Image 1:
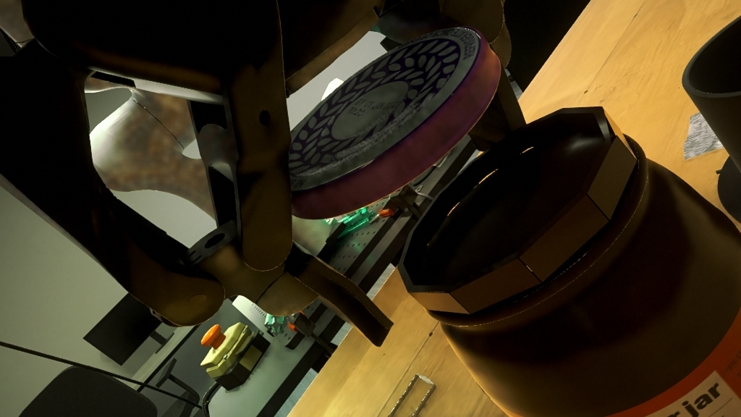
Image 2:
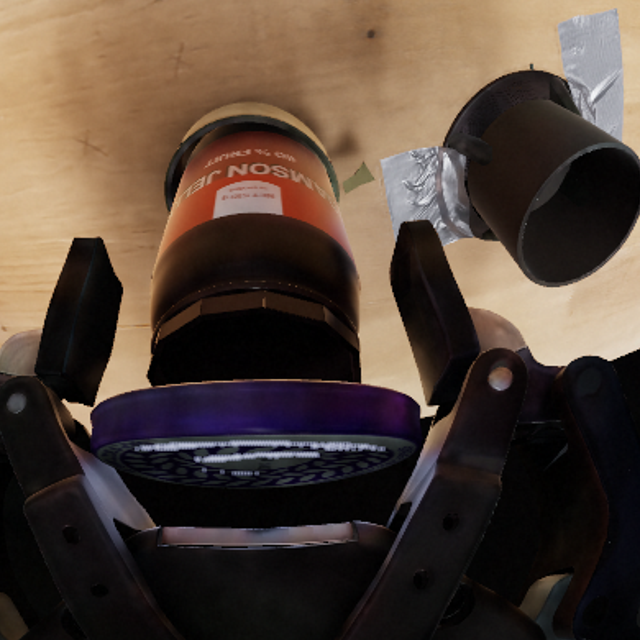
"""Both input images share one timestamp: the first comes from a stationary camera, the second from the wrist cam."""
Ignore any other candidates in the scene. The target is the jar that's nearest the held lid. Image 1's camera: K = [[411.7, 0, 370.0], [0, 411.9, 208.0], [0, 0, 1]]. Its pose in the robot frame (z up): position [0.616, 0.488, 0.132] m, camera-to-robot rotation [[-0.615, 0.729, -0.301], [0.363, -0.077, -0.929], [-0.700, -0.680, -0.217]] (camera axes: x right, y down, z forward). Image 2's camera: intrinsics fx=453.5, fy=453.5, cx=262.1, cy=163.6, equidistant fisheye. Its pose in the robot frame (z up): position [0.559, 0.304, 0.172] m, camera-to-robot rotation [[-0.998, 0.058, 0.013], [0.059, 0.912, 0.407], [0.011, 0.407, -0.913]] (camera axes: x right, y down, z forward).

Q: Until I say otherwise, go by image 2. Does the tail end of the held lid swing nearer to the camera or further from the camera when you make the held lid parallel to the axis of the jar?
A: nearer

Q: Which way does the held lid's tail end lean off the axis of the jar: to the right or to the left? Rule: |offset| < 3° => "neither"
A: neither

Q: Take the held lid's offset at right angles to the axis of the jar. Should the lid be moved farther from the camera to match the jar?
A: Yes

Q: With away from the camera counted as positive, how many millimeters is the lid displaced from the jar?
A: -19.0 mm
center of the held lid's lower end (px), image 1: [381, 127]
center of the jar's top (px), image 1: [489, 194]
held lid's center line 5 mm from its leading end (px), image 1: [371, 112]
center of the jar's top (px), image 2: [256, 386]
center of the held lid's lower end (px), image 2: [256, 433]
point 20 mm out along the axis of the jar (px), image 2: [256, 446]
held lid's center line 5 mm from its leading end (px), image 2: [256, 456]
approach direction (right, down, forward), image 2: [-0.01, -0.41, 0.91]
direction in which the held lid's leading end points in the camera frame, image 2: [-0.03, -0.67, 0.74]
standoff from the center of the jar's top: 28.0 mm
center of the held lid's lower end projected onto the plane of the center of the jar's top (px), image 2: [255, 340]
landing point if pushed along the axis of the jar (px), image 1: [449, 198]
